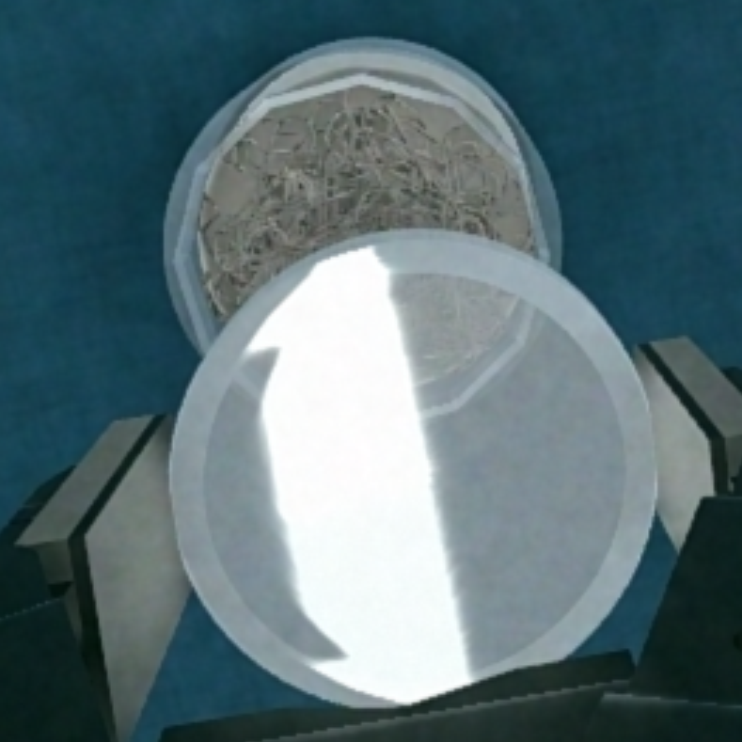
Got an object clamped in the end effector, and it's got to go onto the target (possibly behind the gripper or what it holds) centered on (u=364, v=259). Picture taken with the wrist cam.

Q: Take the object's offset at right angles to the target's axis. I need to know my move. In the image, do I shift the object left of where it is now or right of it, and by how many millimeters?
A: Left of it, 9.1 mm
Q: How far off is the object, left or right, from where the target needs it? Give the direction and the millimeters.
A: 9.1 mm right
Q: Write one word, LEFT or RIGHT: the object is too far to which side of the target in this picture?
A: RIGHT
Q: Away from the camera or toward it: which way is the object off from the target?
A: away
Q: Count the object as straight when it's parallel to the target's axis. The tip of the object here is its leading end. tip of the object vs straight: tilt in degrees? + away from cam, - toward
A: +5°
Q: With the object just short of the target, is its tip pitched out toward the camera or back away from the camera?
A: Back away from the camera
